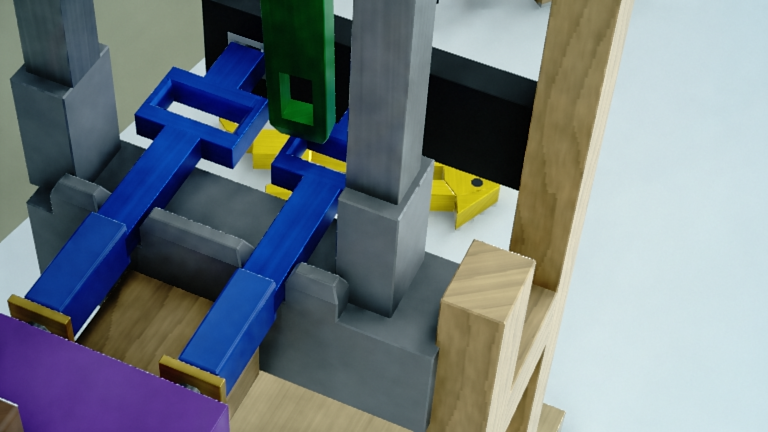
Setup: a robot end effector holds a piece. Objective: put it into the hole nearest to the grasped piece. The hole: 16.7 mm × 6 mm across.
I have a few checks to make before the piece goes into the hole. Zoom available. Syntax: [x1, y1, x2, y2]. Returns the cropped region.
[130, 0, 440, 310]
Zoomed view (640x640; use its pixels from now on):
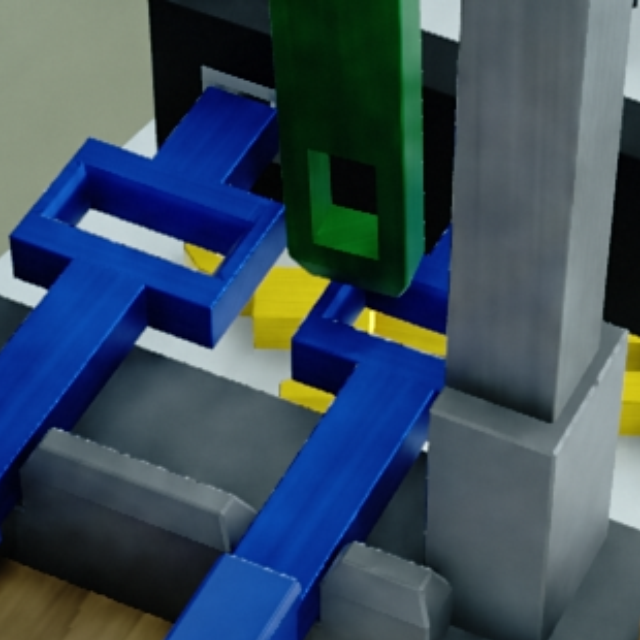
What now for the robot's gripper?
Tilt the piece's top 5.4° further from the camera, pivoting on its bottom. Twist it 5.8° clockwise, as seen from its top. Shift the piece 7 mm to the right and 3 mm nearer to the camera. Then push it straight in.
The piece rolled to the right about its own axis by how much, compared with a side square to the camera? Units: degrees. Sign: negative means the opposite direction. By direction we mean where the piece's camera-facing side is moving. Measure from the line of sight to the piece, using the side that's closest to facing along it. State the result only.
-21.7
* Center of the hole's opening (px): [431, 320]
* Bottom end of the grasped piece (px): [357, 279]
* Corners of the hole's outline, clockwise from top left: [362, 267], [533, 326], [503, 376], [330, 315]
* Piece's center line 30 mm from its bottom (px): [347, 60]
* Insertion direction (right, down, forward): [-0.05, 0.66, 0.75]
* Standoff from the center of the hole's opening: 2 mm
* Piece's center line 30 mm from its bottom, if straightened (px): [359, 37]
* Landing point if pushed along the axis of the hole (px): [357, 292]
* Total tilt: 5.8°
